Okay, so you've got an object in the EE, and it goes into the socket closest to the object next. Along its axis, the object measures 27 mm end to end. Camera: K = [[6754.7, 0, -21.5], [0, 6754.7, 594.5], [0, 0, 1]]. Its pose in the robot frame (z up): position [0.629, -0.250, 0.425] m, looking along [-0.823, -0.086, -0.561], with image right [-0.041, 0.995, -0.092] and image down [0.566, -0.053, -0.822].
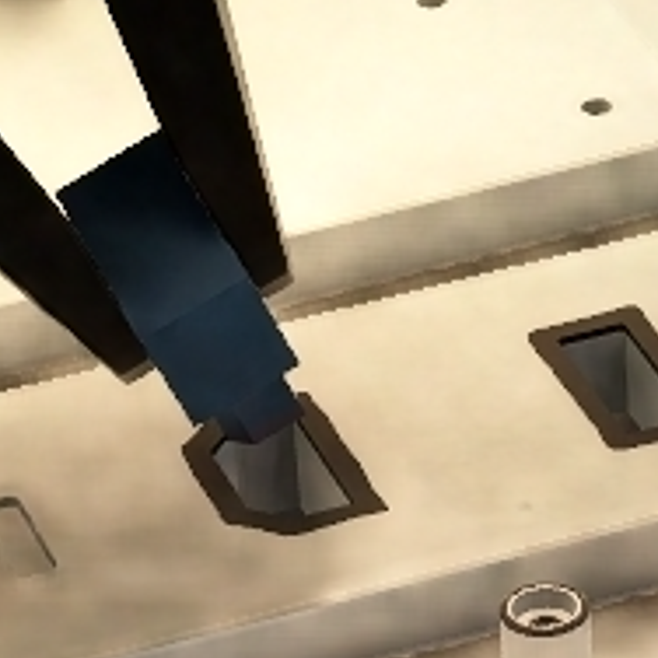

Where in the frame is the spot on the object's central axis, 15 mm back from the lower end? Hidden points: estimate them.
(189, 297)
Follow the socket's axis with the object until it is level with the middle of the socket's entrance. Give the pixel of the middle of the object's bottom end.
(244, 458)
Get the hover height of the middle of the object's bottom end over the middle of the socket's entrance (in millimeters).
9.6
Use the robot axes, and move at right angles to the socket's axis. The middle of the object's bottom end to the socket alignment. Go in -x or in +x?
+x
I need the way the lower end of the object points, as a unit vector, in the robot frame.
[-0.40, 0.25, -0.88]
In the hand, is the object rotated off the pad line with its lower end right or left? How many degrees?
0 deg
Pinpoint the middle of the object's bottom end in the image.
(237, 377)
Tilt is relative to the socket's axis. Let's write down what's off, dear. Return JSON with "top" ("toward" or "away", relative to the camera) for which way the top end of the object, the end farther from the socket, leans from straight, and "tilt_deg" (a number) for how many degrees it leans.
{"top": "toward", "tilt_deg": 24}
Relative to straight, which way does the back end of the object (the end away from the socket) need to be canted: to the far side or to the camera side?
Far side
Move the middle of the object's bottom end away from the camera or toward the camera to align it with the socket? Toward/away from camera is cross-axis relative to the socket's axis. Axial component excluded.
Toward
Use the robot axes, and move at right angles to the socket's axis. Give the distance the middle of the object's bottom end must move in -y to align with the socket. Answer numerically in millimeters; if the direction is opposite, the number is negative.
-3.1
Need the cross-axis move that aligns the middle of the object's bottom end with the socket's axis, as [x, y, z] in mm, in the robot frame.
[2.0, 3.1, 0.0]
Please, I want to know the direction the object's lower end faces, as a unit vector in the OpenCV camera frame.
[0.34, 0.48, 0.81]
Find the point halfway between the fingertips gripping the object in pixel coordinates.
(221, 324)
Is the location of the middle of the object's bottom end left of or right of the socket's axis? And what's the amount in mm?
3.0 mm left
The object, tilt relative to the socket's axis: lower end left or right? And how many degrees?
16 deg right
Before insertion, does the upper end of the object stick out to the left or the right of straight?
left
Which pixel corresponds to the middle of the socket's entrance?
(276, 467)
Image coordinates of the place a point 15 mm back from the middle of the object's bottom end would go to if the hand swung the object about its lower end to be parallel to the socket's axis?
(227, 247)
